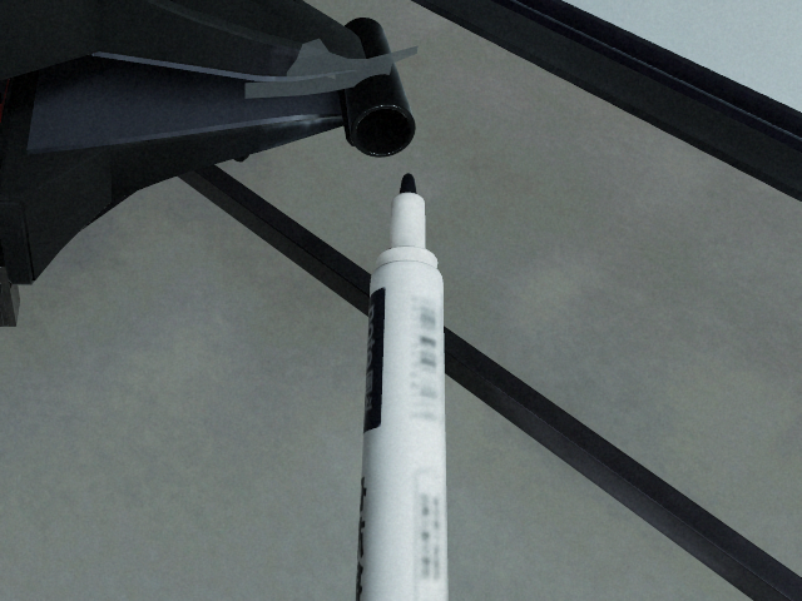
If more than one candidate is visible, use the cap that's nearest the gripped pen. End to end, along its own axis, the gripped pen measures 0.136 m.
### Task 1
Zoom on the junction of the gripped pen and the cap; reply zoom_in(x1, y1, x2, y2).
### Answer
zoom_in(260, 70, 480, 290)
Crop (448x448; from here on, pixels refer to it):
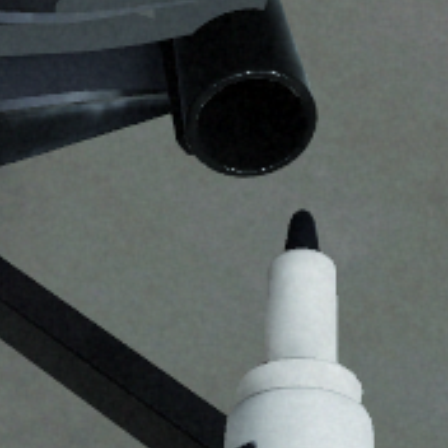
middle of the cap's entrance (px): [251, 126]
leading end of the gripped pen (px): [302, 211]
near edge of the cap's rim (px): [240, 82]
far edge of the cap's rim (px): [262, 168]
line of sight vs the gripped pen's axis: 52.5 deg
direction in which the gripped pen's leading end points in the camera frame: [0.02, -0.89, 0.46]
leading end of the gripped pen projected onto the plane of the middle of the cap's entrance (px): [296, 186]
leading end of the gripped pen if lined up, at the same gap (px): [257, 152]

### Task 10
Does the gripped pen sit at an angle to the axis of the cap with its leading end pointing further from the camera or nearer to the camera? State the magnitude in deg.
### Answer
nearer, 8.4 deg

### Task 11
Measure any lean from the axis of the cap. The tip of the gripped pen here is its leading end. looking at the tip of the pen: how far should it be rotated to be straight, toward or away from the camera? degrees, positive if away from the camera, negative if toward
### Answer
+8.4°

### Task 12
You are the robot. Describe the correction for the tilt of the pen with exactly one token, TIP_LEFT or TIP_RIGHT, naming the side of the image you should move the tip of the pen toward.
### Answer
TIP_LEFT

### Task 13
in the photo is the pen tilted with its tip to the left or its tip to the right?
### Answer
right

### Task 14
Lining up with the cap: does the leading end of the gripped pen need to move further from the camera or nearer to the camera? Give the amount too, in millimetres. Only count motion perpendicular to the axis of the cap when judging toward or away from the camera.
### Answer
nearer, 9.7 mm

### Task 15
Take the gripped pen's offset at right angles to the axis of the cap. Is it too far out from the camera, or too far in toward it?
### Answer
Too far out from the camera, 9.7 mm.

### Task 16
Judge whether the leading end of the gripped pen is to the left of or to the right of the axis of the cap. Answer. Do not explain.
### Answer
right

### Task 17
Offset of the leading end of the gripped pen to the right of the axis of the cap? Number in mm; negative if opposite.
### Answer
3.2
